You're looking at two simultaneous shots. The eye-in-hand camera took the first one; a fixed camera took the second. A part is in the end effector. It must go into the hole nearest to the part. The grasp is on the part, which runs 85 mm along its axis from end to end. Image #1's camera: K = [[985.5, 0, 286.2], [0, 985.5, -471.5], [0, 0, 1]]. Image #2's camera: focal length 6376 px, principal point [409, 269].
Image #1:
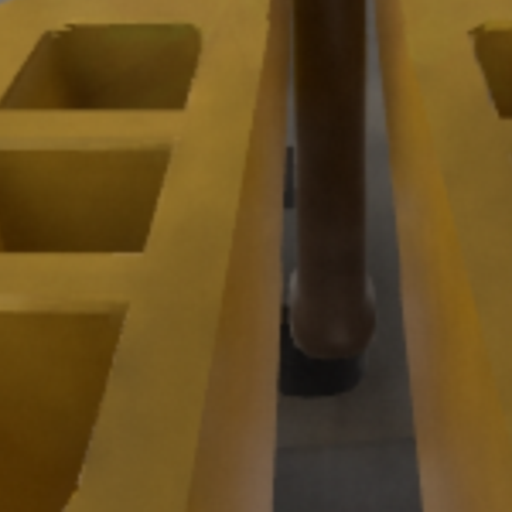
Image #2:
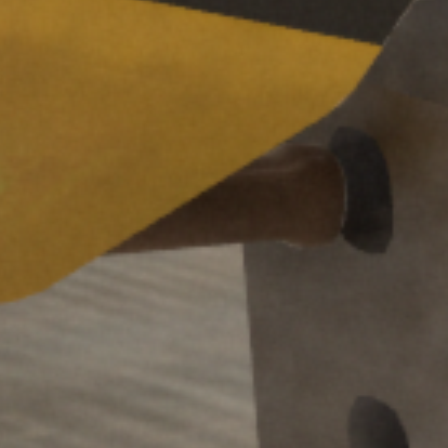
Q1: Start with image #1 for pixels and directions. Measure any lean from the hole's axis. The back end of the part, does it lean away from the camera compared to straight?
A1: No
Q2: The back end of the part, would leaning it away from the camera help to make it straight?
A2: Yes
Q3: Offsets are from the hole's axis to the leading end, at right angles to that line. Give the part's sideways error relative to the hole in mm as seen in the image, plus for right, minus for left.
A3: +1.8 mm
